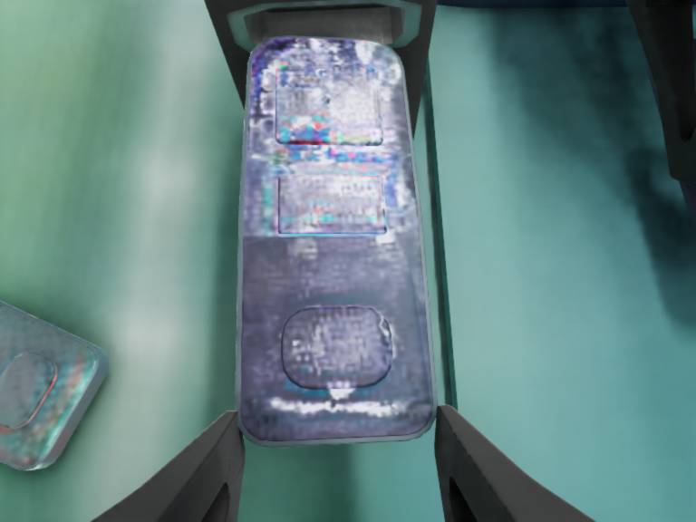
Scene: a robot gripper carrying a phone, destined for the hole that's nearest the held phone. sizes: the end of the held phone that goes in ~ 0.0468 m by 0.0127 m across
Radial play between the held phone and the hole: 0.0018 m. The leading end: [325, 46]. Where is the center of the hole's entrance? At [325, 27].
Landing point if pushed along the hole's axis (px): [325, 26]
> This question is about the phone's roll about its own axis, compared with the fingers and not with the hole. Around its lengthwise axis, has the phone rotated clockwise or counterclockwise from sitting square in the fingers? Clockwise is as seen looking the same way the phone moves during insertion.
Clockwise
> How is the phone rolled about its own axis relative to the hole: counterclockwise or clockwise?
Clockwise
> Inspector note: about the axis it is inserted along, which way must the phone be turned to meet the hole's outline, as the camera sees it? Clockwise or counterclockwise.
counterclockwise
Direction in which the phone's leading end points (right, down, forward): [-0.04, -0.94, 0.33]
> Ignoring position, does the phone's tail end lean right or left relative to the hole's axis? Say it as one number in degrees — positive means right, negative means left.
1
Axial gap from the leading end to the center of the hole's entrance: 8.7 mm
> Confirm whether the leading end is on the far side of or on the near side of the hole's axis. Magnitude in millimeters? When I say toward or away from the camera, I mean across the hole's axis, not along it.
Near side, 0.6 mm
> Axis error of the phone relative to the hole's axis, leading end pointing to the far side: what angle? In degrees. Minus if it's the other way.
-1
